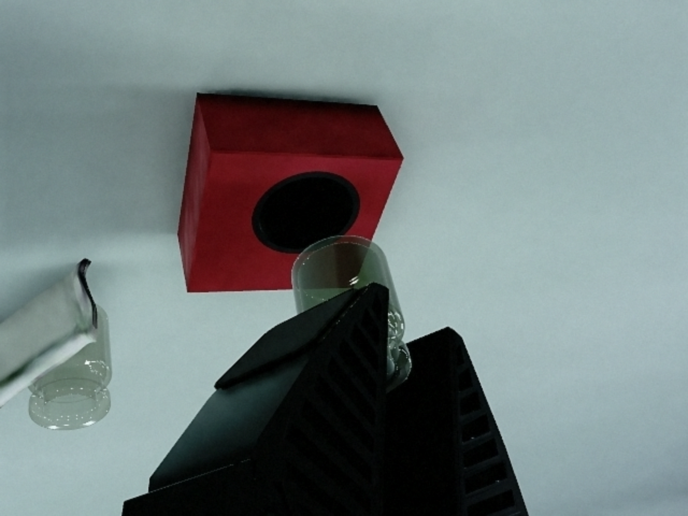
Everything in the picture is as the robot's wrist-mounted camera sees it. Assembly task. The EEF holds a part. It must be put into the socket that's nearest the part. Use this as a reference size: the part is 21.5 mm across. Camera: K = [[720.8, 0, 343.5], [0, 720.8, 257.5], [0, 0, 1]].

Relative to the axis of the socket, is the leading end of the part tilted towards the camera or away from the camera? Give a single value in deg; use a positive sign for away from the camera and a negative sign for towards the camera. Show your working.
Leading end at x=339, y=269
10 mm back along its center line: x=346, y=303
If it were straight, that would be at x=351, y=303
The difference has a component of 1.7 px towards the camera
At about 2.83 px/mm, that's 1.7 / 2.83 = 0.6 mm
Its back end leans asin(0.6 / 10) = 3° that way, so its leading end points away from the camera
=> 3

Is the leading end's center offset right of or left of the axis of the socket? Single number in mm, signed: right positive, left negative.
2.8

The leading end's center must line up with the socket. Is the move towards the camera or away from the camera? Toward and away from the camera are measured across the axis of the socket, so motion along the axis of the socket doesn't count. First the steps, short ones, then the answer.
Leading end at x=339, y=269, socket at x=306, y=214
Gap along the axis ≈ 16.3 mm
Pushed straight in, it lands at x=321, y=219
Its miss has a component of 9.1 px away from the camera
Scale that way ≈ 2.98 px/mm
Offset = 9.1 / 2.98 = 3.1 mm
=> Towards

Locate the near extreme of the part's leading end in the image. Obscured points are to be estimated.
x=328, y=236

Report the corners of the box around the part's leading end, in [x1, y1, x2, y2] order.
[290, 233, 386, 301]

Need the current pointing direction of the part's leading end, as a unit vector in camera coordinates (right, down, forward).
[-0.16, -0.70, 0.69]

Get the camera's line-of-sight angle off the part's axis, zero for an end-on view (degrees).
47

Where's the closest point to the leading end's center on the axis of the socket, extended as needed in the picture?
x=324, y=265
